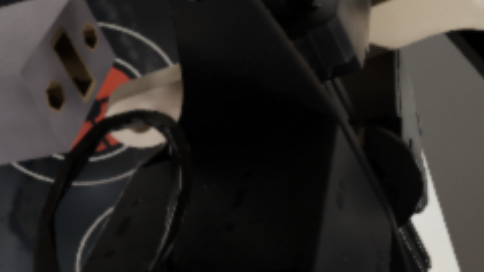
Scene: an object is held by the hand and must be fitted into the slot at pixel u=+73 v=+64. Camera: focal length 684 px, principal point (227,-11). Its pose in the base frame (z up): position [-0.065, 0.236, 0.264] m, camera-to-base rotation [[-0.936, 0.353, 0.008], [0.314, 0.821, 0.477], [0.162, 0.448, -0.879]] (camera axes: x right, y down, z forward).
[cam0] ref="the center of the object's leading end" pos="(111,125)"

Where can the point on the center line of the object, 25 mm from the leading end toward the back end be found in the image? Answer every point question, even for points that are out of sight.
(184,96)
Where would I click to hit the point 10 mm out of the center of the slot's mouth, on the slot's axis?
(101,58)
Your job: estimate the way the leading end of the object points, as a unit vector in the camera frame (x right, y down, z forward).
[-0.88, 0.38, 0.28]
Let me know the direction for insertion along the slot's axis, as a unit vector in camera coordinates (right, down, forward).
[-0.92, 0.23, 0.32]
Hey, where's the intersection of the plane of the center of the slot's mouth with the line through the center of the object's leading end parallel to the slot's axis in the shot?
(73,132)
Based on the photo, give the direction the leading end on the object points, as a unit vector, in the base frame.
[0.96, 0.17, -0.22]
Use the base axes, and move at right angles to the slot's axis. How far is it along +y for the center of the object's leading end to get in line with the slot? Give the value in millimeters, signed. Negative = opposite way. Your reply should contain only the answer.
-12.6
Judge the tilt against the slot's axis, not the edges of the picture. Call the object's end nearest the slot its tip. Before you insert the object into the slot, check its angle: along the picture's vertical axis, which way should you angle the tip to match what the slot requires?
Up
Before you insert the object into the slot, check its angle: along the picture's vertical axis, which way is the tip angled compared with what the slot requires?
Down
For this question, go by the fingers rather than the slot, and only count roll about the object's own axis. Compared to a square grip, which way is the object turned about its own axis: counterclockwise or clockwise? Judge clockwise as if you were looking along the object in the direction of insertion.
counterclockwise
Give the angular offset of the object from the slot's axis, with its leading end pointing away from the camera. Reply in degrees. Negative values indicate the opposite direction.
-1
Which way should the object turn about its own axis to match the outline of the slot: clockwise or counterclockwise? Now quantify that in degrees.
4° clockwise
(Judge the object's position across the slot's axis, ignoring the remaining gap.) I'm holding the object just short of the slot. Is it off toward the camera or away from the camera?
It's off toward the camera.
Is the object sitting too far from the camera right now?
No
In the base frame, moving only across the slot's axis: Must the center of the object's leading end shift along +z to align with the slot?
no
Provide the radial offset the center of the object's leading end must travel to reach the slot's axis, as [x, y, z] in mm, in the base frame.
[-5.0, -12.6, -16.8]
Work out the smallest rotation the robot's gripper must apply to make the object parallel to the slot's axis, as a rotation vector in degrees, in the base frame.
[-2, 6, -6]
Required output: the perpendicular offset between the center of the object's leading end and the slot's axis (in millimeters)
21.6
